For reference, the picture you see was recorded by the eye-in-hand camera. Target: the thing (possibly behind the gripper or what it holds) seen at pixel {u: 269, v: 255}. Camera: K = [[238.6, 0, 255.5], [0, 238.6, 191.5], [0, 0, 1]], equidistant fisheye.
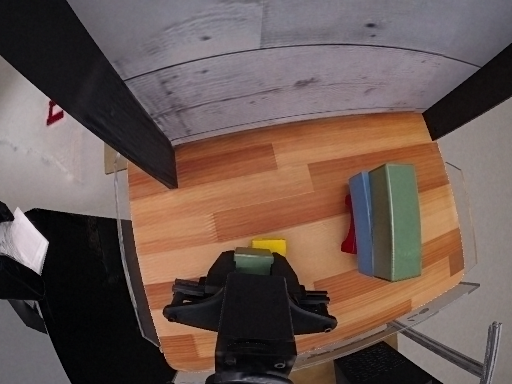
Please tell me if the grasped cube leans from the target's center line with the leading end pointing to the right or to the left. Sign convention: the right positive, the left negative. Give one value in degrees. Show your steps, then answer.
Leading end at (251, 264)
20 mm back along its center line: (252, 271)
If it were straight, that would be at (252, 268)
The difference has a component of 0.1 px to the right
At about 1.33 px/mm, that's 0.1 / 1.33 = 0.1 mm
Its rear end leans asin(0.1 / 20) = 0° that way
Answer: 0
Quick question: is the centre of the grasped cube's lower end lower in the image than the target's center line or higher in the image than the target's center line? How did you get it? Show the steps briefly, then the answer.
Leading end at (251, 264), target at (269, 255)
Gap along the axis ≈ 8.3 mm
Pushed straight on, it lands at (251, 263)
Its miss has a component of 7.5 px toward the bottom of the picture
Scale that way ≈ 1.13 px/mm
Offset = 7.5 / 1.13 = 6.6 mm
Answer: lower
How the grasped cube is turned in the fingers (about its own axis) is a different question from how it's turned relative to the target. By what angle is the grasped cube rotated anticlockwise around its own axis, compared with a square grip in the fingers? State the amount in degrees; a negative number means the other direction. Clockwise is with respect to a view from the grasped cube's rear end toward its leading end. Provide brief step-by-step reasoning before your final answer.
Across its leading end, its midline runs from (234, 263) to (268, 265)
Square in the fingers, that would run from (234, 263) to (268, 266)
So it's rolled about 1° anticlockwise
Answer: 1
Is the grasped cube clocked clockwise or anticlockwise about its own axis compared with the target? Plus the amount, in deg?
clockwise, 5°
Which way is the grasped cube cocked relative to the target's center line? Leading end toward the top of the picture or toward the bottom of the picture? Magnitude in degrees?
up, 6°
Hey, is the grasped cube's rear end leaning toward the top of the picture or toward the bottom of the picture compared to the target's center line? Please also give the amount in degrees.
down, 6°
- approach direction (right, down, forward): [-0.03, 0.17, 0.99]
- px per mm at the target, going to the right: 1.1
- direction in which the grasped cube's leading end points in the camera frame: [-0.03, 0.06, 1.00]
